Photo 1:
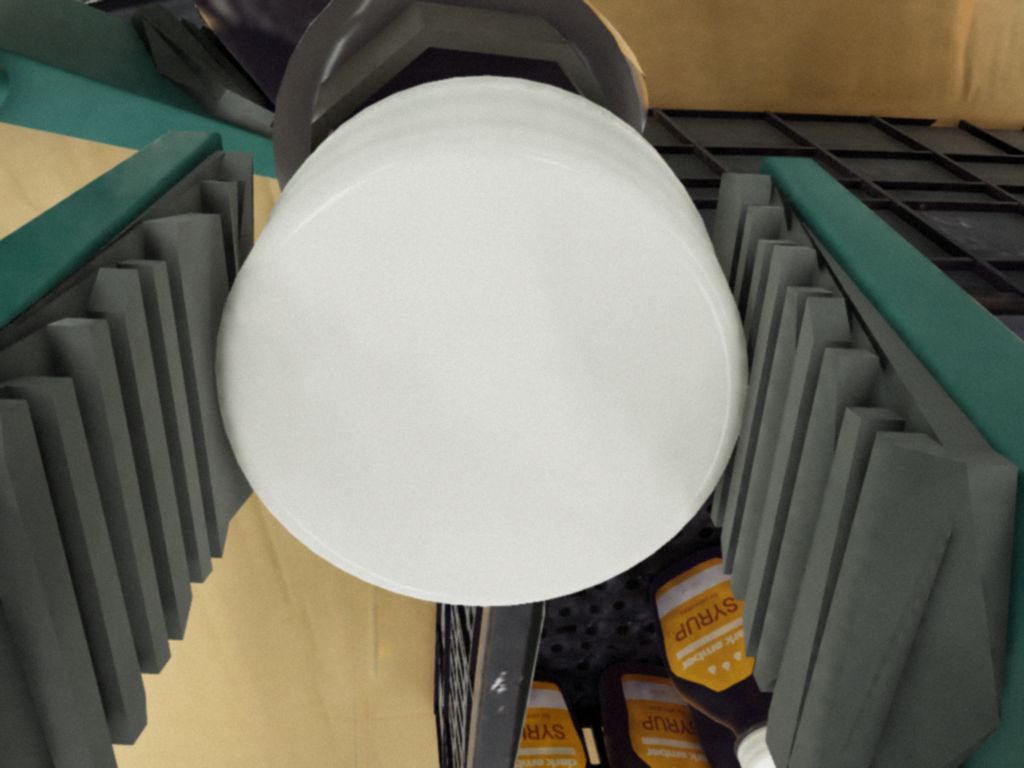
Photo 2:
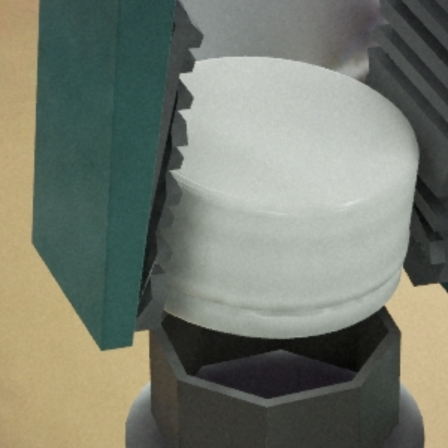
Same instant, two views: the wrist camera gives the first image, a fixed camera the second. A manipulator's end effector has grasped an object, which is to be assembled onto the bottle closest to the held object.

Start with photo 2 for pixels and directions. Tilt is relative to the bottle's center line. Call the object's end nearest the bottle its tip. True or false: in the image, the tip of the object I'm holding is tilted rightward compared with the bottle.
False
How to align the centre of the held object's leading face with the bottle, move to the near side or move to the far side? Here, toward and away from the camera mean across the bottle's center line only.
near side
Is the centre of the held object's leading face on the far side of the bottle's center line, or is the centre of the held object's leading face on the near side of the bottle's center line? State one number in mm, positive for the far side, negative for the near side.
4.7
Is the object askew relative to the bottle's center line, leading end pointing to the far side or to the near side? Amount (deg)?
3° to the near side
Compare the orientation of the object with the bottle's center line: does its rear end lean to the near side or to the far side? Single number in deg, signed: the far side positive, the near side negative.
3
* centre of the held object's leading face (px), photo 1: (487, 298)
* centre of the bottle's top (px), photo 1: (479, 208)
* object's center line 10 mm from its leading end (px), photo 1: (485, 352)
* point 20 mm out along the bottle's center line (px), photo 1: (503, 301)
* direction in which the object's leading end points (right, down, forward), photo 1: [0.00, -0.49, 0.87]
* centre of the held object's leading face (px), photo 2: (255, 254)
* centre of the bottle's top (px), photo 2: (273, 326)
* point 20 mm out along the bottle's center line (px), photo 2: (275, 196)
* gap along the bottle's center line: 7.7 mm
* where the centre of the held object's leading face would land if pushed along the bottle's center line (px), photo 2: (255, 303)
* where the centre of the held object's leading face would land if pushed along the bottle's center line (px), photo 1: (479, 263)
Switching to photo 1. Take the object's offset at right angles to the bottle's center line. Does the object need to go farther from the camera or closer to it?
Closer to the camera, by 5.2 mm.
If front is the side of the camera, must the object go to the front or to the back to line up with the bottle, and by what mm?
To the front, 5.2 mm.
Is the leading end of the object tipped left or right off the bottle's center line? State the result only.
right
